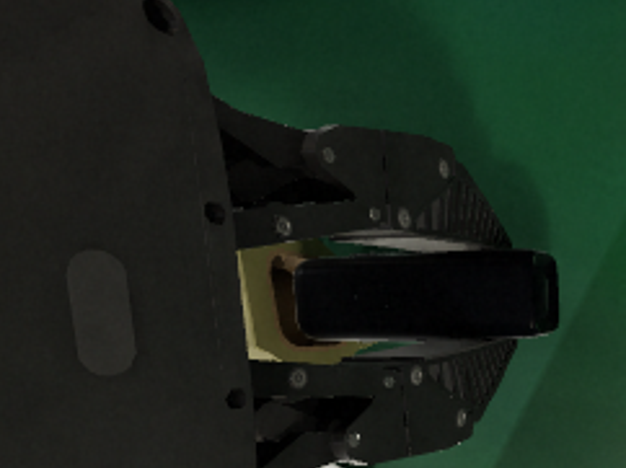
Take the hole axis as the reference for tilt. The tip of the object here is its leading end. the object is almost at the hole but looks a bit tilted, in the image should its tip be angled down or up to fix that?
its tip should be angled down.

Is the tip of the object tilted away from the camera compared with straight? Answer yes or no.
yes
